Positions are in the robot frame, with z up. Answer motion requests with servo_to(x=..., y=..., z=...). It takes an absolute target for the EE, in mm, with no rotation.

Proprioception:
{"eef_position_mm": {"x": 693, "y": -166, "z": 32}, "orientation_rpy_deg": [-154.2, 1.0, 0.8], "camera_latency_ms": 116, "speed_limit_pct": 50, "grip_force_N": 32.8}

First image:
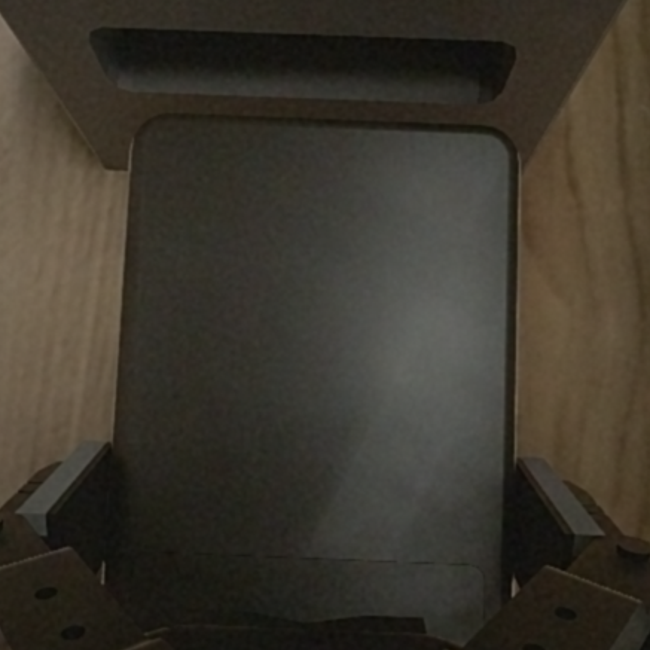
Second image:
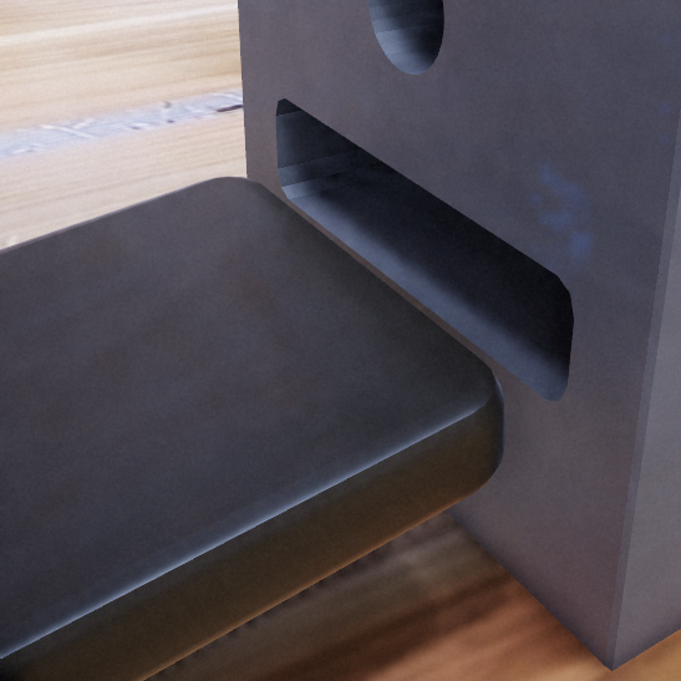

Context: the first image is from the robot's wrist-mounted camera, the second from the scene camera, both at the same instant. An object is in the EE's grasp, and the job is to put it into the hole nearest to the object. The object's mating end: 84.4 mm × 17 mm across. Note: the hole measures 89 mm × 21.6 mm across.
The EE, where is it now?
{"x": 693, "y": -166, "z": 32}
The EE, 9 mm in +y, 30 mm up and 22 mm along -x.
servo_to(x=671, y=-157, z=62)
